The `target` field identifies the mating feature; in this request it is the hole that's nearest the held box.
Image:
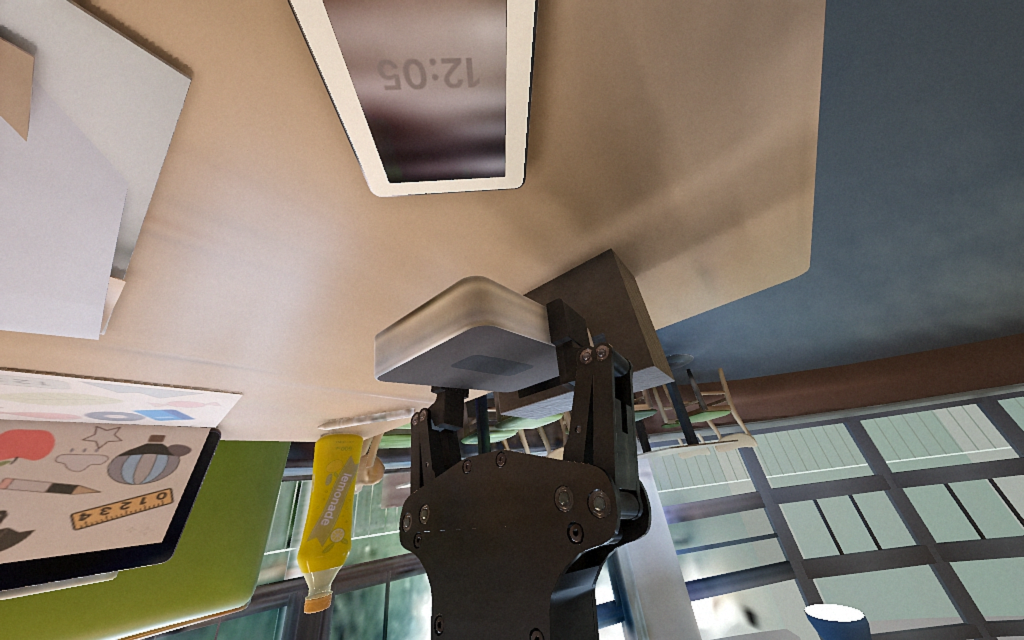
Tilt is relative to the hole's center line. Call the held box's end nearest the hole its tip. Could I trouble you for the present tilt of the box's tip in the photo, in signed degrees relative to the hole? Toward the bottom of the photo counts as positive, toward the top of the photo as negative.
-4°

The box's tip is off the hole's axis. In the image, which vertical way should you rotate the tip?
Down

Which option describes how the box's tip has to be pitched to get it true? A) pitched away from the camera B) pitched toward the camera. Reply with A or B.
B

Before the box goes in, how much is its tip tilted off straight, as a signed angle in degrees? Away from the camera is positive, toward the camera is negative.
+3°

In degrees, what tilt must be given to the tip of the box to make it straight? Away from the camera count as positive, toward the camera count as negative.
-3°
